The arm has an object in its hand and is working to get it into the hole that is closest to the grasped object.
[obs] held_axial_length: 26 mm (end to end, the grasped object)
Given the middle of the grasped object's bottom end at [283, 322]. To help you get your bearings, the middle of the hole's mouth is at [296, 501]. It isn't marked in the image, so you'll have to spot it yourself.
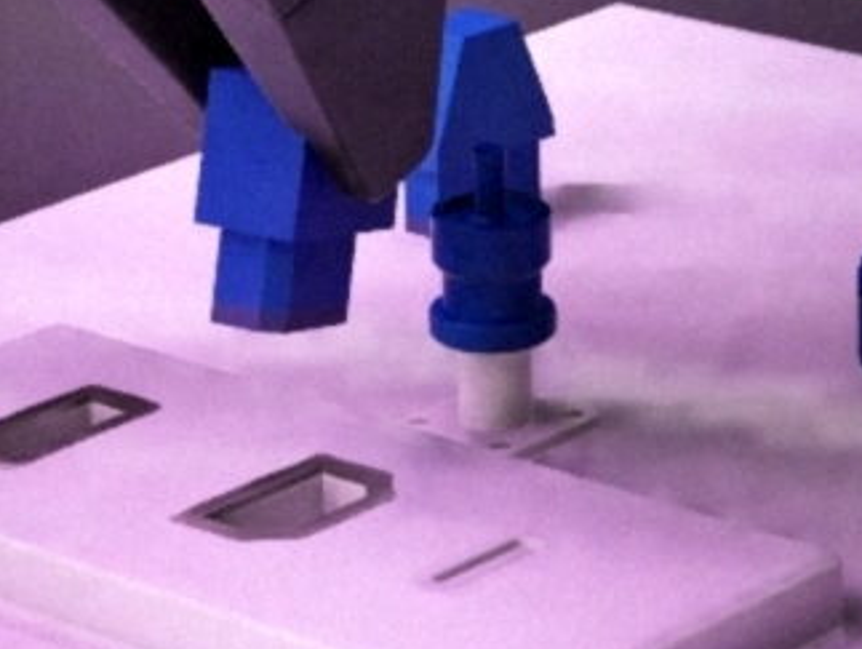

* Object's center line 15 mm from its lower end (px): [299, 180]
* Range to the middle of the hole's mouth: 51.9 cm
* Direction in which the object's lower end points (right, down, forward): [-0.12, 0.97, 0.21]
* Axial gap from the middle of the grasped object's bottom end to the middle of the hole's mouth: 0.019 m
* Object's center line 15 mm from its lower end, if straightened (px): [276, 185]
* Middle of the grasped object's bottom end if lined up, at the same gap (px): [287, 328]
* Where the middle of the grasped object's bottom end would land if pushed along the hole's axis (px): [291, 495]
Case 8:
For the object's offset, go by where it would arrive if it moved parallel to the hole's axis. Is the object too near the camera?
No
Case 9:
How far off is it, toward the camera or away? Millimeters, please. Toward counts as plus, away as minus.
-2 mm
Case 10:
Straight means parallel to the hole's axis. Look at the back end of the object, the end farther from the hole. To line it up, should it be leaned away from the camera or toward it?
Toward it
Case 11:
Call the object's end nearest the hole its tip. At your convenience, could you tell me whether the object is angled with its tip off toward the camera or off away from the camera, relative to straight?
Toward
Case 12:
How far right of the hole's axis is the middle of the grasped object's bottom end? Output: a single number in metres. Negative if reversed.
0.000
